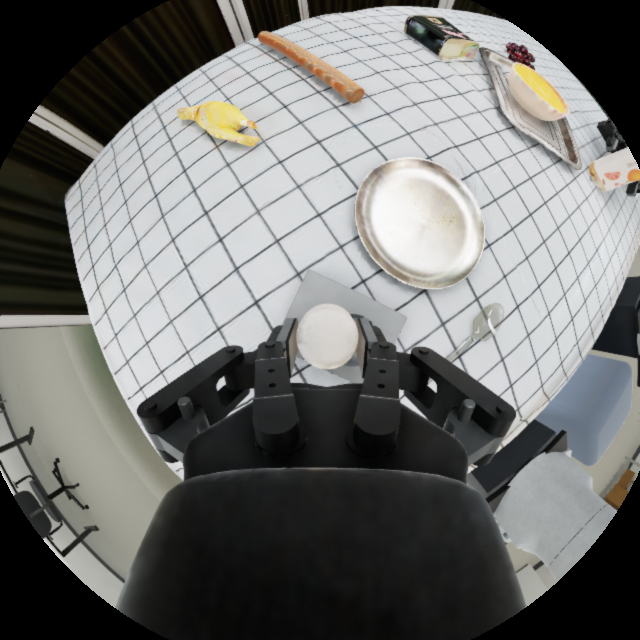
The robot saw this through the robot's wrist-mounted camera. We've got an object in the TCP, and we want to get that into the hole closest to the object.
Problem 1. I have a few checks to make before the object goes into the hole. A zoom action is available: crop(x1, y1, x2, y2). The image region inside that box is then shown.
crop(250, 240, 400, 390)
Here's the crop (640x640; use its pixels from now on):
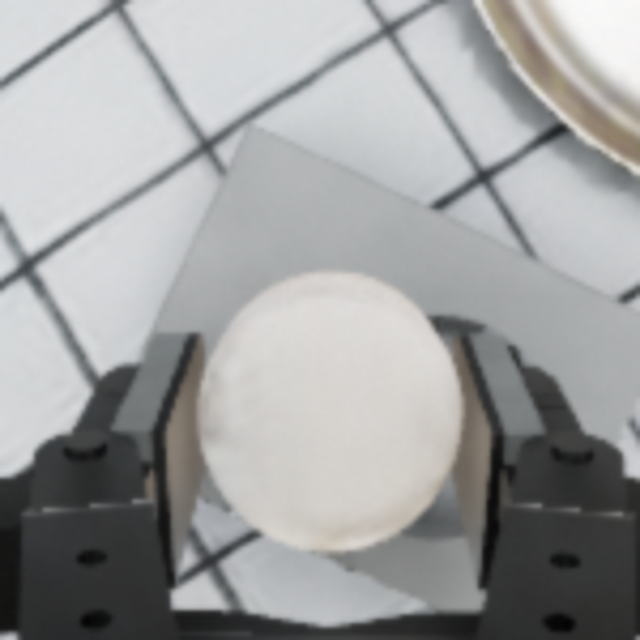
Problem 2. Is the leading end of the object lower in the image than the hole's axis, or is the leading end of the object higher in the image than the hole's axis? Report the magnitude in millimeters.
Higher, 10 mm
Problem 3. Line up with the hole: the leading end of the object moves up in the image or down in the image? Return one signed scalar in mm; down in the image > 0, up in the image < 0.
10
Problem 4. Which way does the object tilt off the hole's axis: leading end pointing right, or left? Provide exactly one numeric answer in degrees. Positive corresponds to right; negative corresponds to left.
-1
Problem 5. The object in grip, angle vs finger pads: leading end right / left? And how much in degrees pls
0°
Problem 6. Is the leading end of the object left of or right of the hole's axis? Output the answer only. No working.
Left
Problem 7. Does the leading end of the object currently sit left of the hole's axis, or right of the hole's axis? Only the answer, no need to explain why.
Left
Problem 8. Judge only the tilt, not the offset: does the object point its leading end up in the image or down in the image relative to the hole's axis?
Up
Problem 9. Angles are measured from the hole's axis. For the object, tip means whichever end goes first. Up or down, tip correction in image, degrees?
Down 7°
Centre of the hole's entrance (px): [439, 429]
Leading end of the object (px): [329, 395]
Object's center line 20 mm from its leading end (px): [329, 427]
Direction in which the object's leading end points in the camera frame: [0.03, -0.17, 0.98]
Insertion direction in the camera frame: [0.05, -0.05, 1.00]
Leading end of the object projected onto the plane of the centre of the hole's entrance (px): [334, 376]
